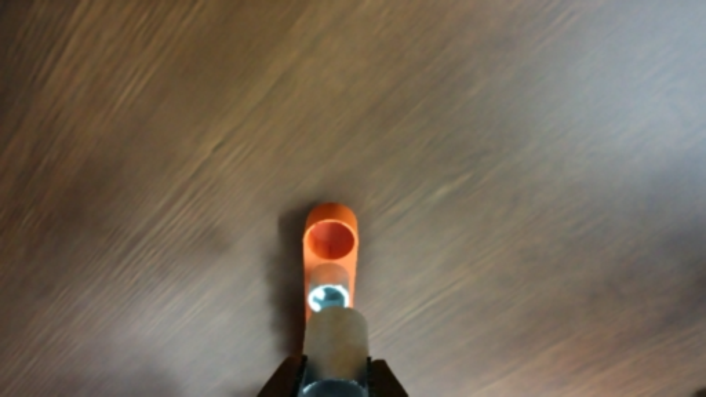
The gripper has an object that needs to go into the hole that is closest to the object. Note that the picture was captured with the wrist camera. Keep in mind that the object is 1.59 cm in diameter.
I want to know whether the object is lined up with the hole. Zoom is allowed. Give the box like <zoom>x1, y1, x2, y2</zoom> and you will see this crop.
<zoom>230, 97, 530, 397</zoom>
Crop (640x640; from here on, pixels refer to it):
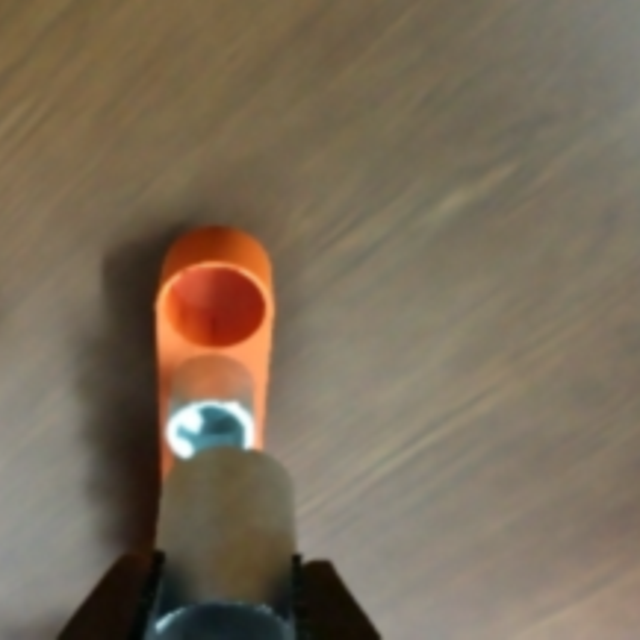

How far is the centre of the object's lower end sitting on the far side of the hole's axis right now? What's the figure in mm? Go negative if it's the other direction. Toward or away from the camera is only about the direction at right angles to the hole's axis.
-2.4

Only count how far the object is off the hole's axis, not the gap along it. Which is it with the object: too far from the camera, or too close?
Too close to the camera, 2.4 mm.
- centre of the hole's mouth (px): (214, 308)
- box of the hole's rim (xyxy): [164, 267, 264, 347]
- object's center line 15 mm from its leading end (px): (225, 599)
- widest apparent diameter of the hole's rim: 100 px
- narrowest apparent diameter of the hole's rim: 80 px
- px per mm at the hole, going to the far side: 5.1
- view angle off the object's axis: 48°
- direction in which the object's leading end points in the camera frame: [-0.01, -0.51, 0.86]
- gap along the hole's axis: 39.8 mm
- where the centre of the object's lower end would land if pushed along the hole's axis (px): (234, 296)
